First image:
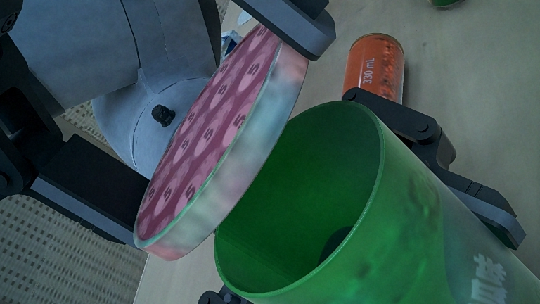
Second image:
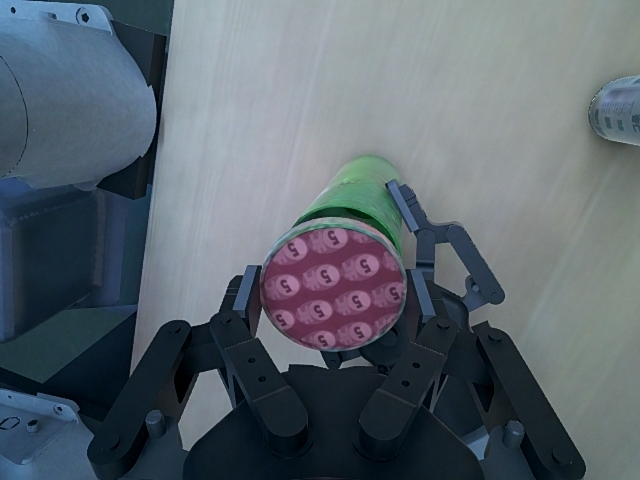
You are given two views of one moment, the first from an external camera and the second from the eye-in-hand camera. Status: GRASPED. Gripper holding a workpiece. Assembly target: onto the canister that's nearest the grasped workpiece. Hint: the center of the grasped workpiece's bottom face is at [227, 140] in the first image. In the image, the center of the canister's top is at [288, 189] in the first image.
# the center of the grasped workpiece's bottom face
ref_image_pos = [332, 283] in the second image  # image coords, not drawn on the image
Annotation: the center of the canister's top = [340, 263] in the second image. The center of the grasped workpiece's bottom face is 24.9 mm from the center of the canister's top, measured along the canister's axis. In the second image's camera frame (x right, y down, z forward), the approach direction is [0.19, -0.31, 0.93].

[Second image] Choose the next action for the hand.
Tilt the workpiece's back end 11° to the left and 2° nearer to the camera, pivoting on its leading end. Move the workpiece 1 mm nearer to the camera. Then slide it straight on.

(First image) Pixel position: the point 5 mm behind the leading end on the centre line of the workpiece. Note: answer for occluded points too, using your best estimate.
[212, 131]

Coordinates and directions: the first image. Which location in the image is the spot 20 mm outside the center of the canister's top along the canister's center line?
[240, 152]

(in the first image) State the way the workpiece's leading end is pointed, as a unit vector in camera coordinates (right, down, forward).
[0.80, 0.50, 0.33]

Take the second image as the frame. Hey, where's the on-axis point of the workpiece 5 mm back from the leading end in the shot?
[332, 289]

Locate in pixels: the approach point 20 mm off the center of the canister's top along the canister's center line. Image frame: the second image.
[334, 278]

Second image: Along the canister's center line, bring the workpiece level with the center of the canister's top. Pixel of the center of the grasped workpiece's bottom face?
[340, 265]

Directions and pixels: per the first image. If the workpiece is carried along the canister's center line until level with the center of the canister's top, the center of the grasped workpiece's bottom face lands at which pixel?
[287, 187]

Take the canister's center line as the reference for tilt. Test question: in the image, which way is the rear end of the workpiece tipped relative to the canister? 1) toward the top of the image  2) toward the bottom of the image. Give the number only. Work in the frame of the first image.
2
